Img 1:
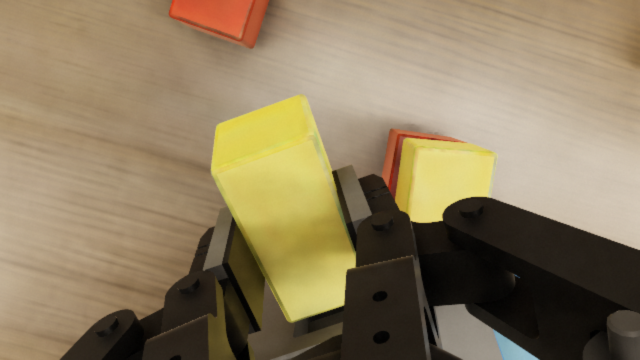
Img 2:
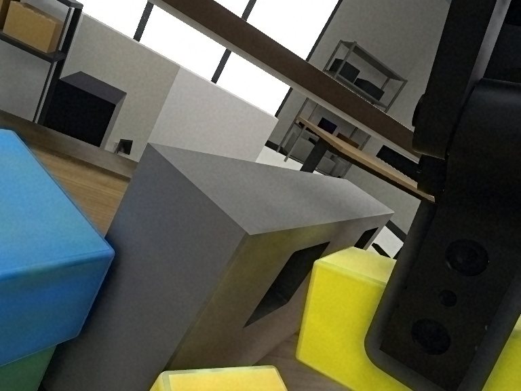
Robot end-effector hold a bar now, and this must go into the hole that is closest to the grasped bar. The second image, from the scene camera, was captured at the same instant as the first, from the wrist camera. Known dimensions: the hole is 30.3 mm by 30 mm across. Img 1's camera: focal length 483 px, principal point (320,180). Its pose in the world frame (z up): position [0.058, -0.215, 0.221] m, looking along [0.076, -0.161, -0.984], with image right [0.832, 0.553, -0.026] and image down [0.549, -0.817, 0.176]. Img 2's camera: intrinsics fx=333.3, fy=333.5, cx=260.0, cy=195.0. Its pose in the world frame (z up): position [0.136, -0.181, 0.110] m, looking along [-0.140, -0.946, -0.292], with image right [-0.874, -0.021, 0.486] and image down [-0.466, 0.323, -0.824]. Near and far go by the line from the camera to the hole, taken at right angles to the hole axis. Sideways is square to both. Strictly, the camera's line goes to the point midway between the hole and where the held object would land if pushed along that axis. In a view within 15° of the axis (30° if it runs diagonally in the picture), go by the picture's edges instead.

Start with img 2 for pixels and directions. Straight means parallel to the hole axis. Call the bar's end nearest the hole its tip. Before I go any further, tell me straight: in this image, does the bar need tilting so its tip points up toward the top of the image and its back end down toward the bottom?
Yes
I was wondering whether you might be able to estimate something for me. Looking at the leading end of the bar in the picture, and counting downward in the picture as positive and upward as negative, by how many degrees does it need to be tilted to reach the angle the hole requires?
-19°
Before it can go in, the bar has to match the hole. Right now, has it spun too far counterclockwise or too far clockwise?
counterclockwise
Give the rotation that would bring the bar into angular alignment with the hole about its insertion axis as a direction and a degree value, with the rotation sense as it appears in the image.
clockwise 2 deg
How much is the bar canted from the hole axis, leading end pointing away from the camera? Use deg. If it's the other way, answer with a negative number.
12
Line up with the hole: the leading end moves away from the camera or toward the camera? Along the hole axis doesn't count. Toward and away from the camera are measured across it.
Away
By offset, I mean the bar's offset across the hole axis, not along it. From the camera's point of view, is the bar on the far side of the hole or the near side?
The near side
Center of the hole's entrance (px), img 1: (335,304)
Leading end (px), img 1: (325,280)
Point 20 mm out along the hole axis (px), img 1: (315,253)
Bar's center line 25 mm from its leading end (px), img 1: (302,226)
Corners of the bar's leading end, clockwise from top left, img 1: (282,266), (357,241), (375,297), (288,326)
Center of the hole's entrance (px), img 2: (290,281)
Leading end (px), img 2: (323,295)
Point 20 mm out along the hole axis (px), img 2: (339,326)
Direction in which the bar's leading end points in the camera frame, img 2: [-0.81, -0.21, 0.55]
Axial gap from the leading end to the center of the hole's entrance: 11 mm
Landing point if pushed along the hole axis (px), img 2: (296,271)
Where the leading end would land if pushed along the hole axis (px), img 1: (336,309)
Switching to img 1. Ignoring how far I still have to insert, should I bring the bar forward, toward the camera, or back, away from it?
I should bring it back.
